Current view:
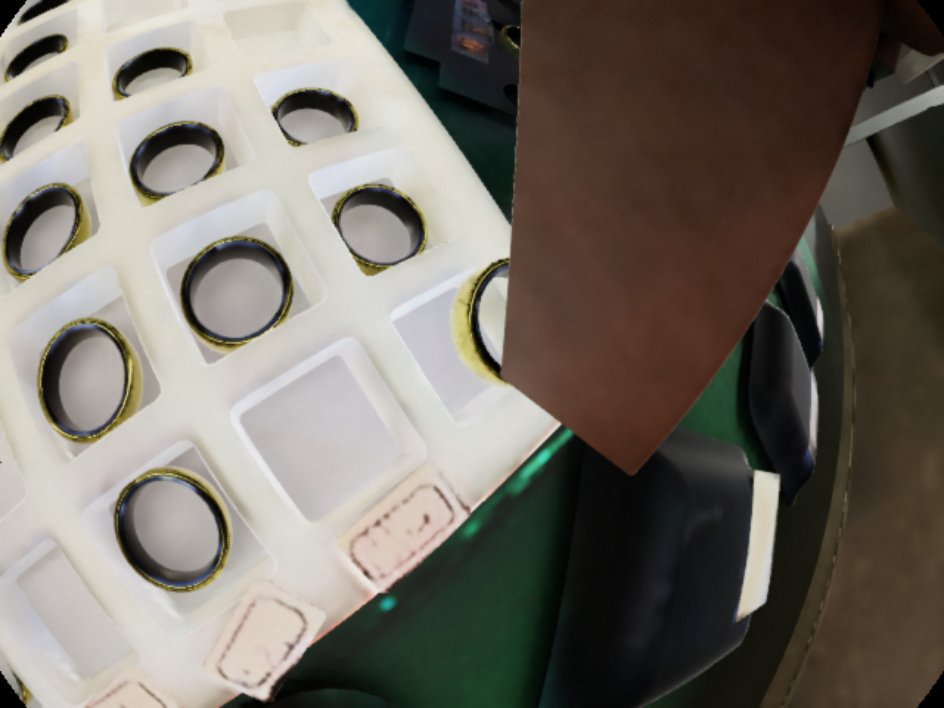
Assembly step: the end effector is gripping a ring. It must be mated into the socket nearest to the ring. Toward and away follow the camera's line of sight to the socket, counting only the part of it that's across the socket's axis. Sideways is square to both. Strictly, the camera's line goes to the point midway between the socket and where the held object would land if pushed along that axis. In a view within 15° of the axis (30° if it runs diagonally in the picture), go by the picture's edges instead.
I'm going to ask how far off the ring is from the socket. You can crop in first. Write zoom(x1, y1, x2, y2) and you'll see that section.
zoom(350, 240, 600, 490)
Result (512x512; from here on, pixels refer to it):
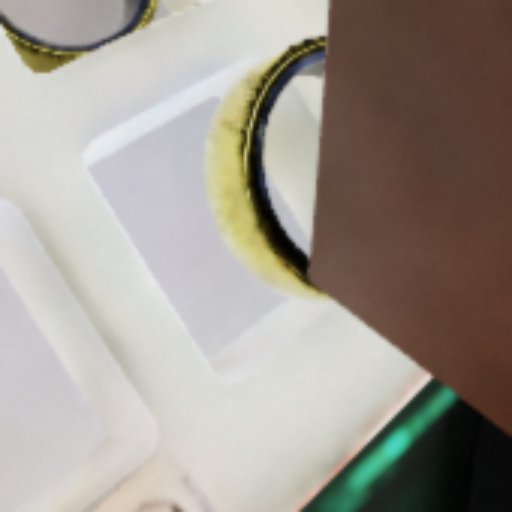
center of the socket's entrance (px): (249, 206)
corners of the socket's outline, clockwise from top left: (77, 152), (269, 48), (391, 250), (226, 389)
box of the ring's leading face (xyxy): [201, 53, 406, 301]
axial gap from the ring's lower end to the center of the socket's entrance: 11.7 mm
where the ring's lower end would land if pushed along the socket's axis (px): (250, 205)
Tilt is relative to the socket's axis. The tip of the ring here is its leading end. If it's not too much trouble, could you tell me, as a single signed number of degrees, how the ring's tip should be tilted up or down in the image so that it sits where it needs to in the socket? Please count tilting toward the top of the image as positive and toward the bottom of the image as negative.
-7°
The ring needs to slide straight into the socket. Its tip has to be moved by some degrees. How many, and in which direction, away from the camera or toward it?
3 degrees, toward the camera.
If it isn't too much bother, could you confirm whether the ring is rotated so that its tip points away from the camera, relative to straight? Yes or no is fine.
Yes
